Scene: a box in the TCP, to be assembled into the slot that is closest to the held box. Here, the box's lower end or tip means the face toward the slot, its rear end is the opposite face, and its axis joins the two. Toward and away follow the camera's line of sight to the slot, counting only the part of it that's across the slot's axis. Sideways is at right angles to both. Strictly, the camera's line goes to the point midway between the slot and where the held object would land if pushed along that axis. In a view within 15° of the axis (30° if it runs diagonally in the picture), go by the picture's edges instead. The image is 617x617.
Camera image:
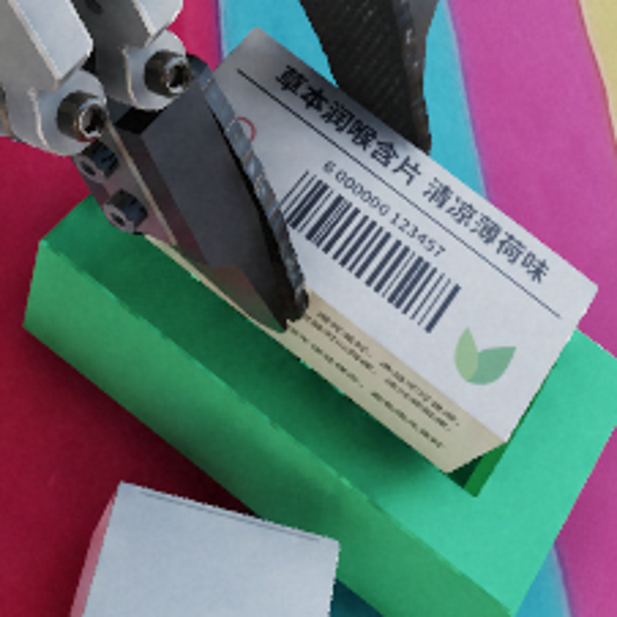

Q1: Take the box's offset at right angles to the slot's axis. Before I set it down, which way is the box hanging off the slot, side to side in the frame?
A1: Left
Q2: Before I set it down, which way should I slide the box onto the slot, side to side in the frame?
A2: Right
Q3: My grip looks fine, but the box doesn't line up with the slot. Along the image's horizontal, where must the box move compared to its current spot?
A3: To the right of it.
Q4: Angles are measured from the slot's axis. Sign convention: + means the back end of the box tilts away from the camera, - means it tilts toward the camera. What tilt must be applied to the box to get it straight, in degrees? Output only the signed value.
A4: +6
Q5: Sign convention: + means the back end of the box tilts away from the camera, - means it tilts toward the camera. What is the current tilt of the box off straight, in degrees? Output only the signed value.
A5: -6
